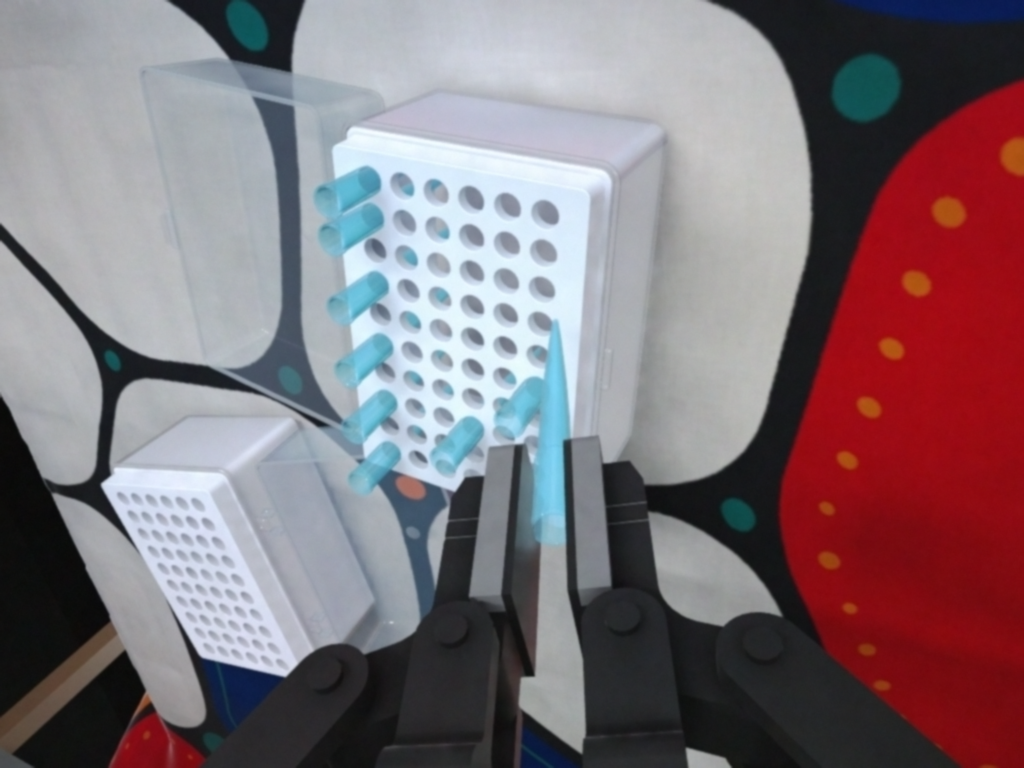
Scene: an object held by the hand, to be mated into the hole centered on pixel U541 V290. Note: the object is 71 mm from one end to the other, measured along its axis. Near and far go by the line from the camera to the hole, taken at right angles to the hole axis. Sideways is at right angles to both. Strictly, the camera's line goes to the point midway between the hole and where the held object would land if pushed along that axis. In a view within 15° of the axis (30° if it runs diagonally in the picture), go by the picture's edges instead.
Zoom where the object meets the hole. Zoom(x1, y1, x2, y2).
zoom(450, 250, 640, 440)
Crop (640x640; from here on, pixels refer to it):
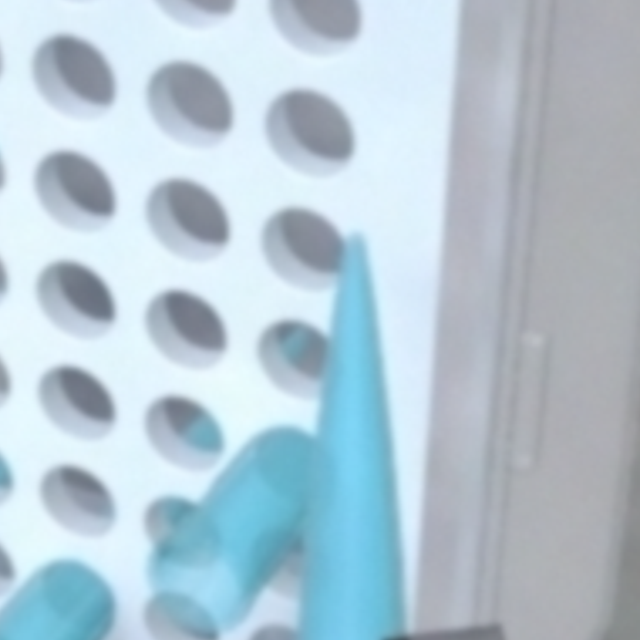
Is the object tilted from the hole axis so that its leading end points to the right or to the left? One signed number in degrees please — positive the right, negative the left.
-21
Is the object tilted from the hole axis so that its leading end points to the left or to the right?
Left
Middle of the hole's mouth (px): (308, 136)
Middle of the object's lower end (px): (355, 239)
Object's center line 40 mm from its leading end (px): (352, 579)
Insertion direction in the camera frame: [0.44, -0.49, 0.75]
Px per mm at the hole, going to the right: 12.7
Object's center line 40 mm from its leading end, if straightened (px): (109, 505)
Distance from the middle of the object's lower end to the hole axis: 8.5 mm
